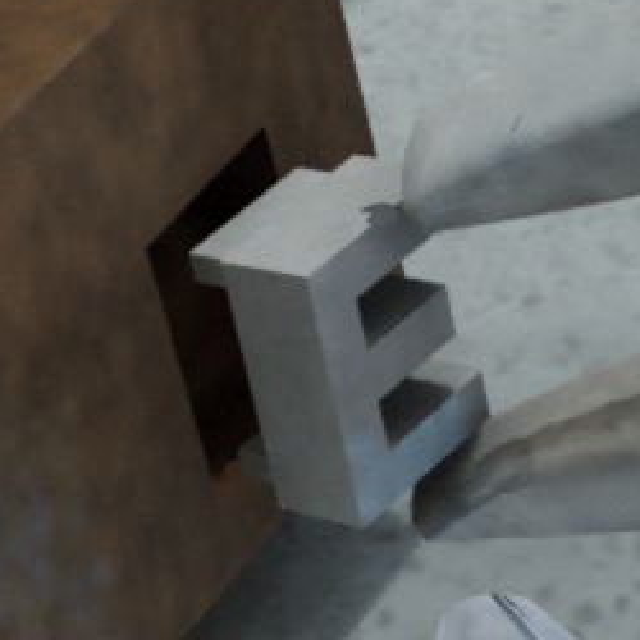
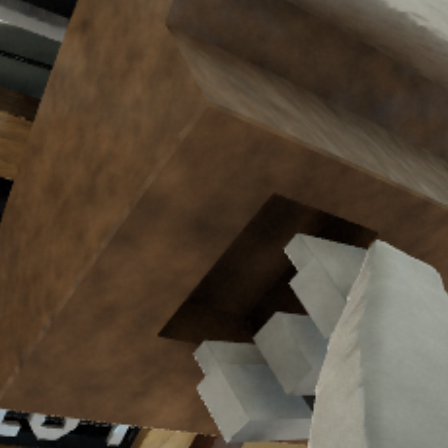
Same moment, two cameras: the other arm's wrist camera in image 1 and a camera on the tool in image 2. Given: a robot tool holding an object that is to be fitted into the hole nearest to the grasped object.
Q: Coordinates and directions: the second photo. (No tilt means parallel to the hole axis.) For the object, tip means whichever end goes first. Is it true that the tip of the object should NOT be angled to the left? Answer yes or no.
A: yes
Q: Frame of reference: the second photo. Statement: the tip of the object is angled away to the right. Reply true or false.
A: false
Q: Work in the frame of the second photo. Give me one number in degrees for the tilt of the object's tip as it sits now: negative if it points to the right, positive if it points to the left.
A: +5°
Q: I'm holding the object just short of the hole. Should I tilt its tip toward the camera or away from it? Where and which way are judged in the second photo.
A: Away from the camera.
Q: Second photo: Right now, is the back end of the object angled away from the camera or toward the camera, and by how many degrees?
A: Away from the camera, 7 degrees
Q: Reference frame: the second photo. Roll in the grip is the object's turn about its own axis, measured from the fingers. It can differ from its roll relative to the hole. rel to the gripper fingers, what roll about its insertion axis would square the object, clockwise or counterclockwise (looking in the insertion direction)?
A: counterclockwise
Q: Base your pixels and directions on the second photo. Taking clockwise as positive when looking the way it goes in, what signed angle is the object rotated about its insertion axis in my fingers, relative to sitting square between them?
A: 9°
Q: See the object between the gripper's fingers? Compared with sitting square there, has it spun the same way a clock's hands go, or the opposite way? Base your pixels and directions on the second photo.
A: It has spun the same way as a clock's hands, by 9°.
